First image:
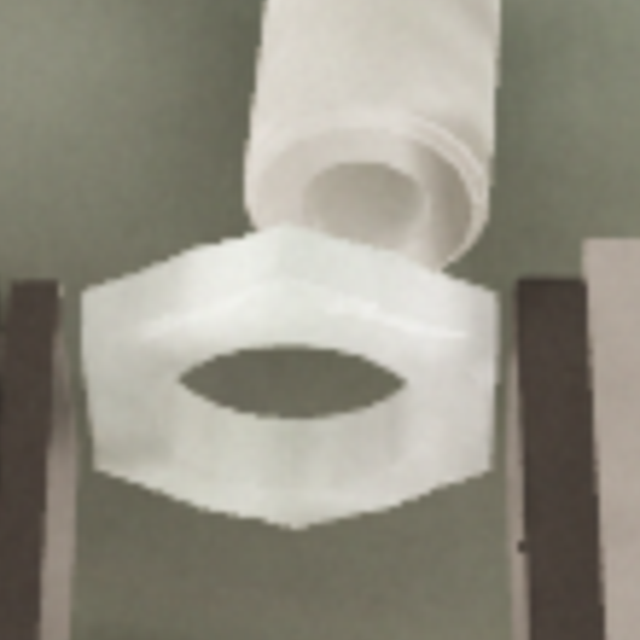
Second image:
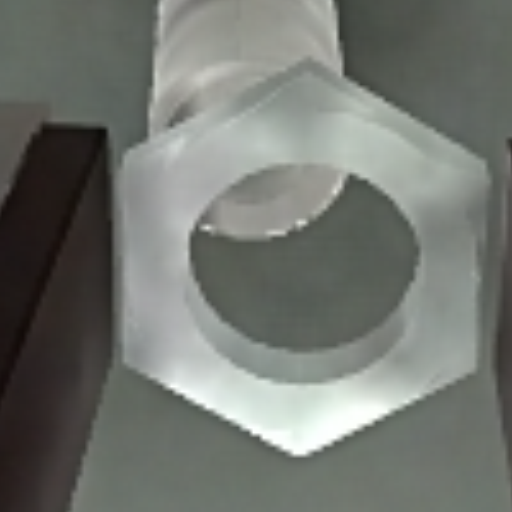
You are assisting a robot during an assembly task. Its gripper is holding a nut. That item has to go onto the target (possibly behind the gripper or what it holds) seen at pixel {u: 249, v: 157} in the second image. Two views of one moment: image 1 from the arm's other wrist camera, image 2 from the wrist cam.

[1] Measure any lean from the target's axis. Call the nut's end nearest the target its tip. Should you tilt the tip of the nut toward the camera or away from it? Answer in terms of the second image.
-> toward

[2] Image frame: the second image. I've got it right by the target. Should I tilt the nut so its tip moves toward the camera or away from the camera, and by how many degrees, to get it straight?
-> Tip toward the camera, 10°

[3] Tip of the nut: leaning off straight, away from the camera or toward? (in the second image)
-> Away

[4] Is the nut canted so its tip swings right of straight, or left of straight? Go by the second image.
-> Right

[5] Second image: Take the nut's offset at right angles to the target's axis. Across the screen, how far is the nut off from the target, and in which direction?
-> 2.6 mm to the right

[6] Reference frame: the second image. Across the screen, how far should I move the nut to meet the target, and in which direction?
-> 2.6 mm to the left
